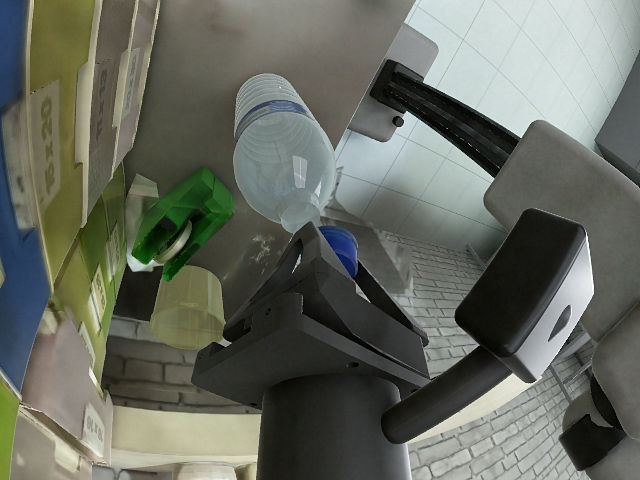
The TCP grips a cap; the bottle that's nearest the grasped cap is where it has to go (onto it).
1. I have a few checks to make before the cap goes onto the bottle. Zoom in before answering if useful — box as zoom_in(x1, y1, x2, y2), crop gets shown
zoom_in(260, 160, 390, 290)
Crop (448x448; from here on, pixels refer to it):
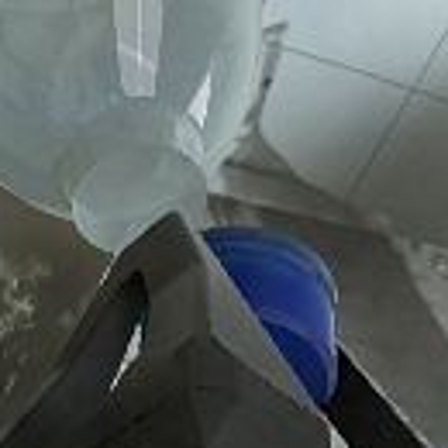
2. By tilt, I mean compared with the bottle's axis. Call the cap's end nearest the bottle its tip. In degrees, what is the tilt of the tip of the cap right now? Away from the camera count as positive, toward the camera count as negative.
+5°
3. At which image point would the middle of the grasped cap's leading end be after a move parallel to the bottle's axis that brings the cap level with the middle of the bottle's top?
[208, 224]
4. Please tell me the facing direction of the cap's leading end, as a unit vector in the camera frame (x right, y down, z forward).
[0.04, -0.65, 0.76]
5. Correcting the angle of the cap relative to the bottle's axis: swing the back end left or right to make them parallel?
Right
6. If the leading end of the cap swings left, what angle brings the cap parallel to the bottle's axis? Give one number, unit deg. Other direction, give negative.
15
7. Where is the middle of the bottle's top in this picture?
[140, 202]
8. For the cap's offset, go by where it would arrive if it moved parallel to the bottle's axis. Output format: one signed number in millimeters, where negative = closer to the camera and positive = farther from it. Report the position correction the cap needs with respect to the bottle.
-11
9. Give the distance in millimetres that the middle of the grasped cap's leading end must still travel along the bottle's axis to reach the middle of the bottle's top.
23 mm
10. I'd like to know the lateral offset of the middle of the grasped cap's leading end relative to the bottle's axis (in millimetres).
15 mm
